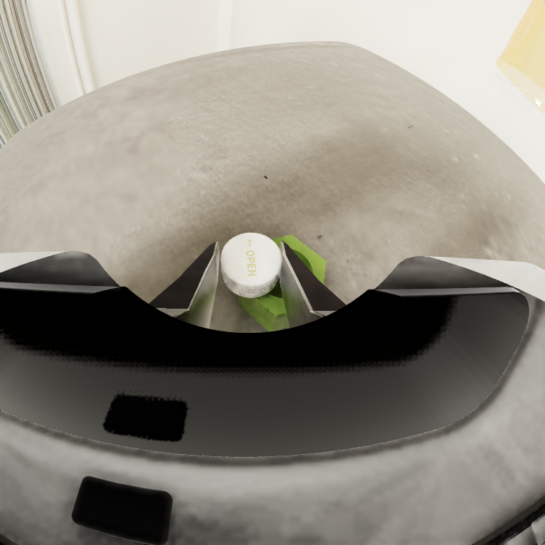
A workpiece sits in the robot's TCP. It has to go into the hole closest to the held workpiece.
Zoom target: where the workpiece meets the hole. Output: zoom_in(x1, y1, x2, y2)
zoom_in(160, 170, 380, 390)
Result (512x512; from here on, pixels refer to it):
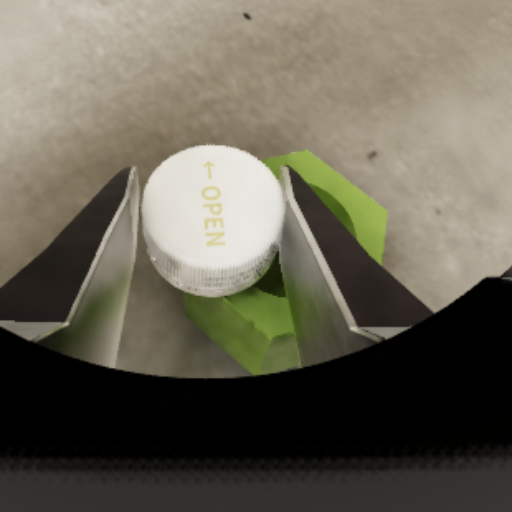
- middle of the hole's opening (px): [291, 236]
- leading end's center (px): [211, 235]
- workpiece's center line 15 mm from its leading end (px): [213, 202]
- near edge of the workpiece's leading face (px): [198, 296]
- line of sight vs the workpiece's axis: 27 deg
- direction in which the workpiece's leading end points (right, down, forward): [-0.10, 0.45, 0.89]
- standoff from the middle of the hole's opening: 2.3 mm
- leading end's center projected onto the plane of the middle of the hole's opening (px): [211, 240]
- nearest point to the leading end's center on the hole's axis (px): [292, 231]
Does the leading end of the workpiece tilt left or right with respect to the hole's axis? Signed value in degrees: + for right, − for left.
0
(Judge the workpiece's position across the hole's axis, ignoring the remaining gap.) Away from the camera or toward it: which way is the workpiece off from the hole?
toward
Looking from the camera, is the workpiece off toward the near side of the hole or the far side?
Near side
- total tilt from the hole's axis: 1 deg
